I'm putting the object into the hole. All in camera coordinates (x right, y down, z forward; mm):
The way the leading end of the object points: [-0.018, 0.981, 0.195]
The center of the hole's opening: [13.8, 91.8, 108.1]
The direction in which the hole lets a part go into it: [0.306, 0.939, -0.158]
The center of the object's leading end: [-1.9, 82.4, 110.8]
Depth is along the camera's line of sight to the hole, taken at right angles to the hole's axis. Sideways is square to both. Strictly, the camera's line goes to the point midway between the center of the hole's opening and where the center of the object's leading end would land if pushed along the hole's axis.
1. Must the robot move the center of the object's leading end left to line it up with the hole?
no
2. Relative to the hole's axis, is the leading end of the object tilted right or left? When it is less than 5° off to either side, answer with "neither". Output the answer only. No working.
left
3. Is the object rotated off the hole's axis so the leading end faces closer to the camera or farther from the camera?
farther
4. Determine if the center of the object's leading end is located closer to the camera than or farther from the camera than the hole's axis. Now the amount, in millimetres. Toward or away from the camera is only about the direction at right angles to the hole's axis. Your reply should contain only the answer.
farther, 2.5 mm
